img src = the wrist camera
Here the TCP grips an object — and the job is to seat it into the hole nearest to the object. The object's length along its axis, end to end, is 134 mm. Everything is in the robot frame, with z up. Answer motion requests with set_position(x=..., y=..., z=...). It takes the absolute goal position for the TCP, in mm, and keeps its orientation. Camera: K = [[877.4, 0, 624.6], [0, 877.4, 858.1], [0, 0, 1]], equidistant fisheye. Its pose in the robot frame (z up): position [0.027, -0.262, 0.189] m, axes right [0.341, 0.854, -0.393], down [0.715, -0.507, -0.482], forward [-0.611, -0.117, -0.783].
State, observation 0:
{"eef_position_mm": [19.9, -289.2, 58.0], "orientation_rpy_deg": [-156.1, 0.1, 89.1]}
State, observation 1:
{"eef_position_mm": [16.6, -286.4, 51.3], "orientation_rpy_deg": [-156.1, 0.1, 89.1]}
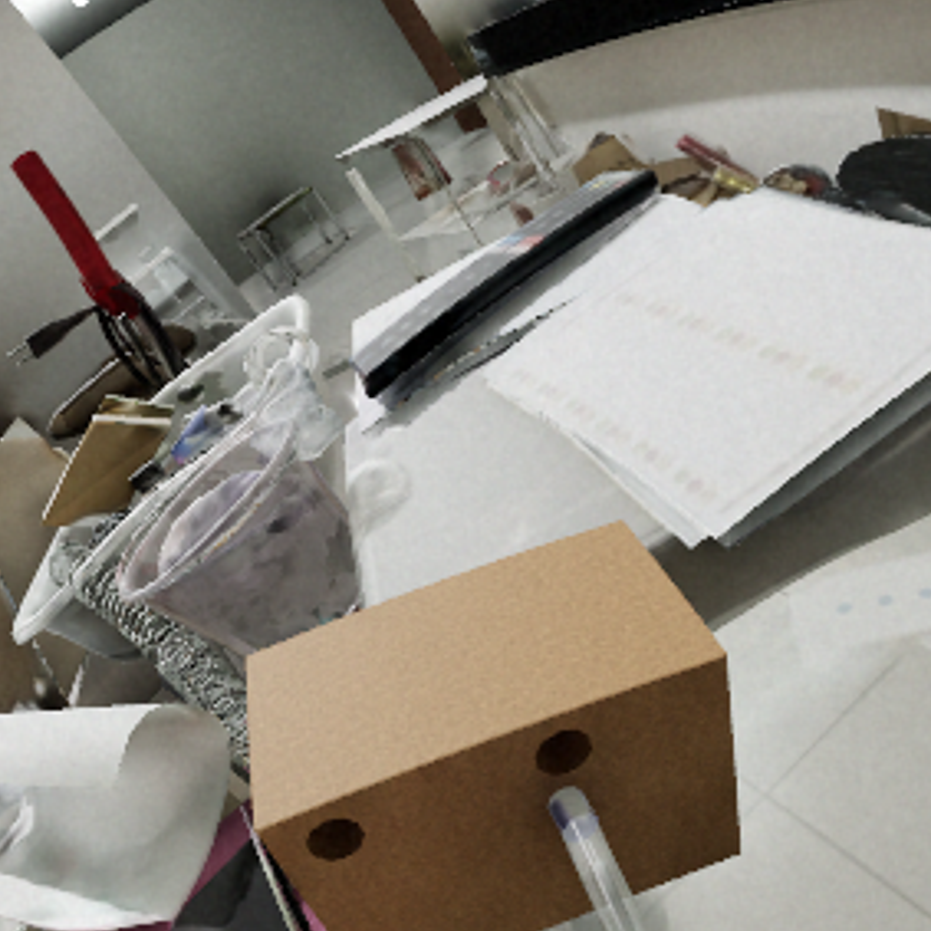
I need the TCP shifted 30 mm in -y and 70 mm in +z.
set_position(x=16.6, y=-316.4, z=121.3)

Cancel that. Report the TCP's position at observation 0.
[19.9, -289.2, 58.0]
